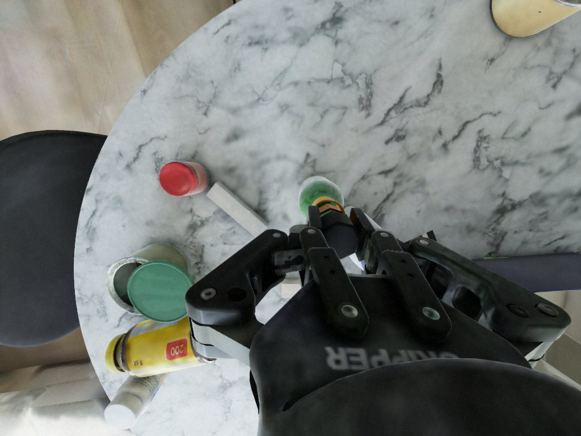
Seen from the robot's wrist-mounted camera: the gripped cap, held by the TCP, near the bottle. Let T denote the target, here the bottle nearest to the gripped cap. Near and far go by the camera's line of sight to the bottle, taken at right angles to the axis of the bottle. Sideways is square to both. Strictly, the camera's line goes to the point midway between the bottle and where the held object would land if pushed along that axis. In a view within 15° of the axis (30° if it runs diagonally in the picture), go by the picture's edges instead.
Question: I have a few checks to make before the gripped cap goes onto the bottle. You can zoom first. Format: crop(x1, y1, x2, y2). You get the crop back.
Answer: crop(270, 190, 370, 290)
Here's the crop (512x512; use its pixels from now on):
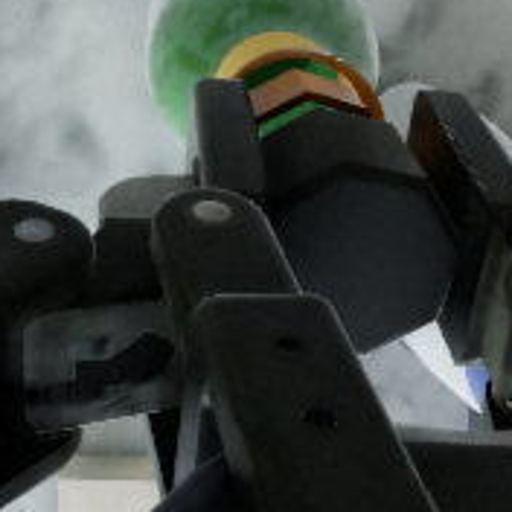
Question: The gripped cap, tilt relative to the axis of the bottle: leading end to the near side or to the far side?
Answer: Near side
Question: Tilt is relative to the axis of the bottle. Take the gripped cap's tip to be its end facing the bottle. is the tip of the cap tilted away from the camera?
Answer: no
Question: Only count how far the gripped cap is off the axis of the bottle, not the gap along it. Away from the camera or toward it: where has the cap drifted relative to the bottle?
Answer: Away from it
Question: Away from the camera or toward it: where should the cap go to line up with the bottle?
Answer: Toward it
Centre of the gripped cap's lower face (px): [324, 194]
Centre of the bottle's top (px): [313, 168]
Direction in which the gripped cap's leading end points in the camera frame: [-0.01, -0.37, 0.93]
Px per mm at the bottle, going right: 7.3
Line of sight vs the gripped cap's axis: 26 degrees
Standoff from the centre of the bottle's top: 2.4 mm
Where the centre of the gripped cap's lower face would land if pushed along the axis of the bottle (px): [321, 189]
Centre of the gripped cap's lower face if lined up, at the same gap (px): [315, 173]
